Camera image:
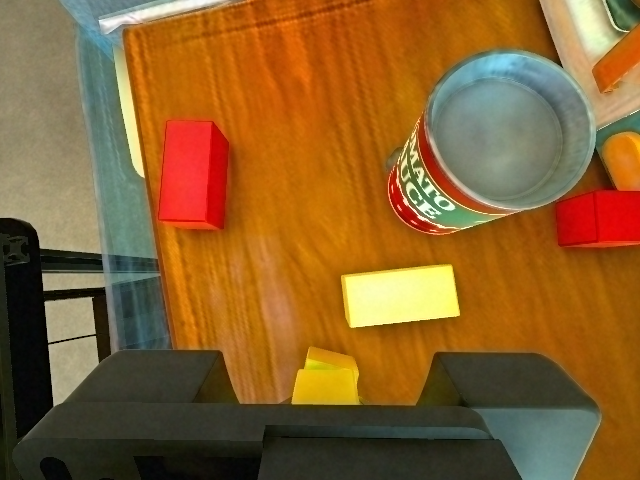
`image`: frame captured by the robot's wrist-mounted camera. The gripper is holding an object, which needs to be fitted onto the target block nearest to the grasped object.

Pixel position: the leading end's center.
[326, 396]

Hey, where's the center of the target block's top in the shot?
[326, 392]

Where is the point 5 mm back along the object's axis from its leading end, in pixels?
[326, 402]

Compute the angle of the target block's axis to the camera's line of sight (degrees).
21

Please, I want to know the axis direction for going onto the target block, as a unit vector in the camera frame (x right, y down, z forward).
[0.02, 0.11, 0.99]

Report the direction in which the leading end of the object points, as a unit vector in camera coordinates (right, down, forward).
[0.02, -0.11, 0.99]

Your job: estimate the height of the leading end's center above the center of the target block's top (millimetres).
5.1

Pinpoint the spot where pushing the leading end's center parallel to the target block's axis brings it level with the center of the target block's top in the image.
[326, 392]

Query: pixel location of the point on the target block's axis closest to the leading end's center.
[326, 396]

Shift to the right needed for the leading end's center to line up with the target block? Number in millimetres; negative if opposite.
0.2

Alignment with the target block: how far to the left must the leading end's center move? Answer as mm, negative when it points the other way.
-0.2

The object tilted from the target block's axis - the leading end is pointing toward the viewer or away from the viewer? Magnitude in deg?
13° toward

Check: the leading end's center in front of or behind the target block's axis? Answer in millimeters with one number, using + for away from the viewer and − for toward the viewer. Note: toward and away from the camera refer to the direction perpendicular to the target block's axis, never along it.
-0.2

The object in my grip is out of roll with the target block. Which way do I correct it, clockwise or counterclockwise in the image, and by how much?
Clockwise, by 14°.

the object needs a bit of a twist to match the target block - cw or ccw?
cw

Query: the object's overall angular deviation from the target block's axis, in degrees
13
